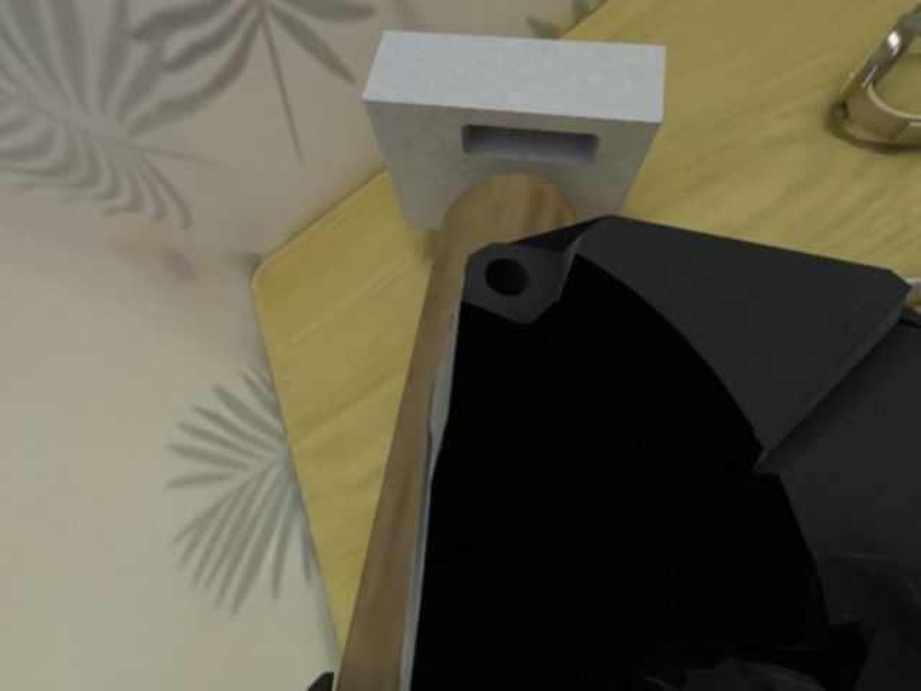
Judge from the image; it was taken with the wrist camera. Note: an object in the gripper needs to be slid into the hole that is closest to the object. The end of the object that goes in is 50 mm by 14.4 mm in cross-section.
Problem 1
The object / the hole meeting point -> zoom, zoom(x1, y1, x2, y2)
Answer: zoom(420, 40, 660, 280)
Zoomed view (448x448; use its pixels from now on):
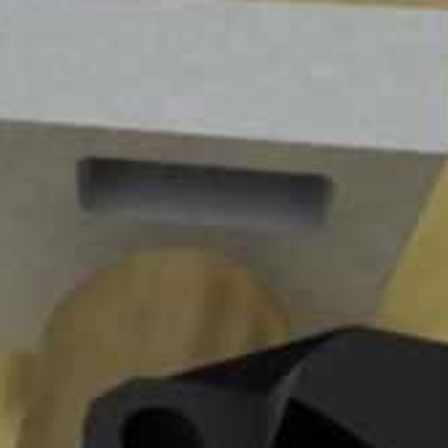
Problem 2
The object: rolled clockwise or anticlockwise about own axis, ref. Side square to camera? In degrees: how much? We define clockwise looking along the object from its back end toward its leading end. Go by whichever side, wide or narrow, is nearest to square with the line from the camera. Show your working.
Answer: Across its leading end, its midline runs from [141, 264] to [225, 270]
Square to the camera, that would run from [141, 261] to [225, 273]
So it's rolled about 6° anticlockwise
Answer: Anticlockwise, 6°
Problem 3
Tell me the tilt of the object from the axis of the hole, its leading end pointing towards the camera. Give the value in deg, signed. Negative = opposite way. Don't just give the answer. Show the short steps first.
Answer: Leading end at [183, 267]
20 mm back along its center line: [169, 350]
If it were straight, that would be at [168, 350]
The difference has a component of 0.2 px nearer to the camera
At about 2.97 px/mm, that's 0.2 / 2.97 = 0.1 mm
Its back end leans asin(0.1 / 20) = 0° that way
Answer: 0
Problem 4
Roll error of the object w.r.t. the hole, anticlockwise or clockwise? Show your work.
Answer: Across its leading end, its midline runs from [141, 264] to [225, 270]
Matched to the hole, that would run from [141, 263] to [225, 271]
So it's rolled about 2° anticlockwise
Answer: Anticlockwise
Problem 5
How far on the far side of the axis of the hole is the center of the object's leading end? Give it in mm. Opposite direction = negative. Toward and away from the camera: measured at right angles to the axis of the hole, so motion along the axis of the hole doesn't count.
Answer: 7.0
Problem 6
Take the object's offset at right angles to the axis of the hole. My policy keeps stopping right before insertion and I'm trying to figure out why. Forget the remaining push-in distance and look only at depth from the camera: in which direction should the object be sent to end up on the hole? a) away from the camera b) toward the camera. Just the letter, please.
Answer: b
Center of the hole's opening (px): [200, 196]
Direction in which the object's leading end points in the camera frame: [0.18, -0.94, 0.30]
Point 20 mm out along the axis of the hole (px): [186, 277]
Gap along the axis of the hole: 11.9 mm
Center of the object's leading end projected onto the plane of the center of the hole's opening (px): [191, 221]
